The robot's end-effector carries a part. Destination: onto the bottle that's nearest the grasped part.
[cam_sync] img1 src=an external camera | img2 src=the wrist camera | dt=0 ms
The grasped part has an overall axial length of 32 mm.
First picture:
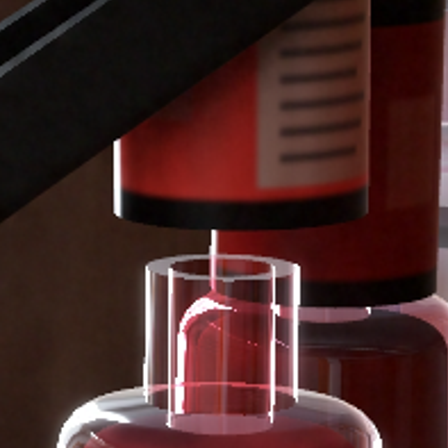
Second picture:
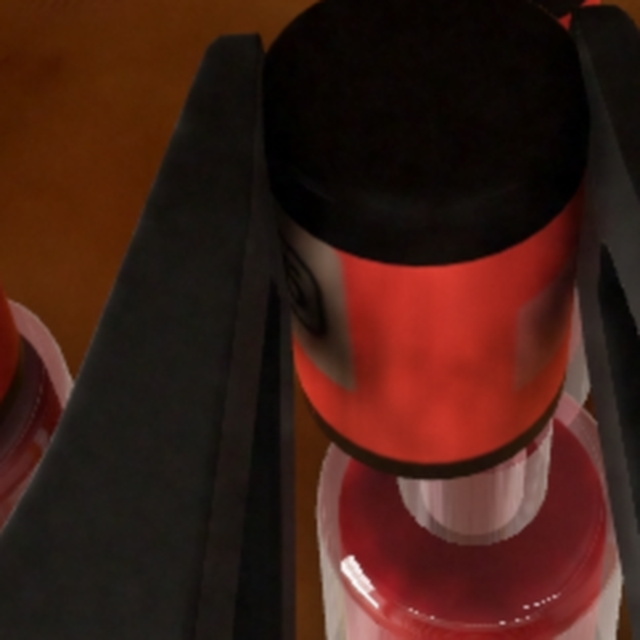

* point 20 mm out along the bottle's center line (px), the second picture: [476, 246]
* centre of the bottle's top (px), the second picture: [473, 401]
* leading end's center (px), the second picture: [431, 354]
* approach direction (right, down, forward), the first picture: [-0.01, 0.98, 0.20]
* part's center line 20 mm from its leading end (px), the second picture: [425, 194]
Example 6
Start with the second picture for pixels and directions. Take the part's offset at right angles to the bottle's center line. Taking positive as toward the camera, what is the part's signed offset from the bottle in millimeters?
-1 mm
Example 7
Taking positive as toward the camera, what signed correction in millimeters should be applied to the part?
+1 mm
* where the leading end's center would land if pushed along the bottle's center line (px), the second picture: [431, 385]
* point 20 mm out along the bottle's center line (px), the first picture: [225, 33]
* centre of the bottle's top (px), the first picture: [222, 267]
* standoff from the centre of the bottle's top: 4 mm
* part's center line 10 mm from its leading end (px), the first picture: [241, 94]
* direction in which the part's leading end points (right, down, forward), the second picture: [0.05, 0.74, 0.67]
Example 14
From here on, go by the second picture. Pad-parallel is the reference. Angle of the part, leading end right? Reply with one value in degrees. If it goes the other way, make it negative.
-0.3
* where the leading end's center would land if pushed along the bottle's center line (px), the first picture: [241, 260]
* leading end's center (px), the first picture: [241, 211]
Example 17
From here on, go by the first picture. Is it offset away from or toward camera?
Away
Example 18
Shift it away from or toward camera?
Toward
